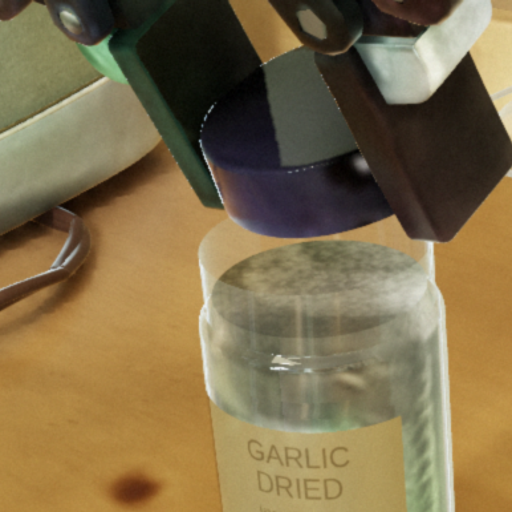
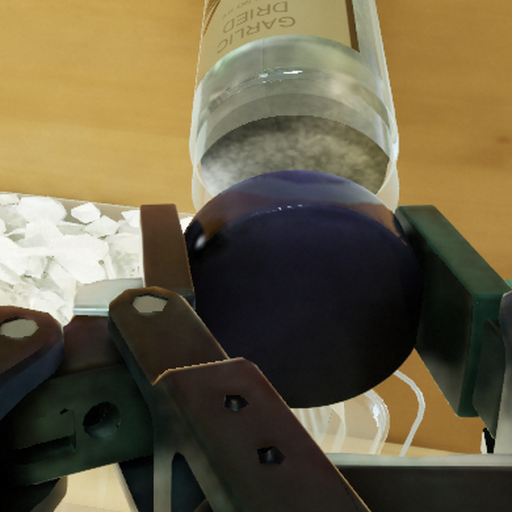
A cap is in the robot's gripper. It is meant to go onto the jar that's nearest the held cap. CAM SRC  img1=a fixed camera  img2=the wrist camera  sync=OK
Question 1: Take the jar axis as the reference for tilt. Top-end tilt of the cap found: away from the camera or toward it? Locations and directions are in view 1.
The top end is tilted 7° toward the camera.
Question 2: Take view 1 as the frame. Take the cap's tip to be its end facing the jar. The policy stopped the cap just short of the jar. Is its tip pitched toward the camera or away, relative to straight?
Its tip is pitched away from the camera.
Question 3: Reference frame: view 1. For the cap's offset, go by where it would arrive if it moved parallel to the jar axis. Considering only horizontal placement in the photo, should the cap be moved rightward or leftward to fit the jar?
It should be moved leftward.
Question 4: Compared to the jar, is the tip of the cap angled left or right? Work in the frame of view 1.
Right.
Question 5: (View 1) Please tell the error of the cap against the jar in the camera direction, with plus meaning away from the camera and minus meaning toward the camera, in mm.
+8 mm
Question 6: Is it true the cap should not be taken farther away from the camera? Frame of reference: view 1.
Yes
